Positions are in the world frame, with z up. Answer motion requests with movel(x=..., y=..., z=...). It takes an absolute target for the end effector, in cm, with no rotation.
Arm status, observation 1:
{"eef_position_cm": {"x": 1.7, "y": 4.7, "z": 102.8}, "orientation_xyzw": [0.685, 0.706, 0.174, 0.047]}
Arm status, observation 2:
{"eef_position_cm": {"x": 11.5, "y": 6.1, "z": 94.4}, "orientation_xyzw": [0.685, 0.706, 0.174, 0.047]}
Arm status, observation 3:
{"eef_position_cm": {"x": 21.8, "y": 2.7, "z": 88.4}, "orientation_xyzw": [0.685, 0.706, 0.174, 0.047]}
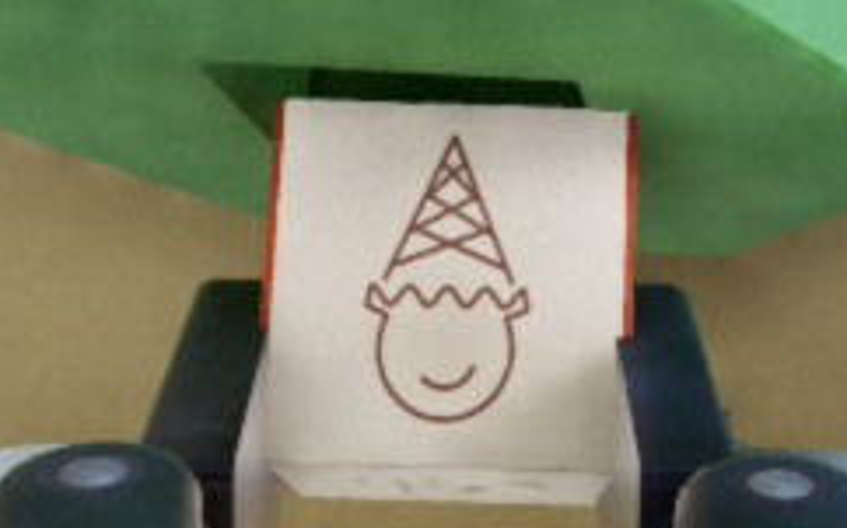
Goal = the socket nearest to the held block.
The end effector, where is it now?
{"x": 21.8, "y": 2.7, "z": 88.4}
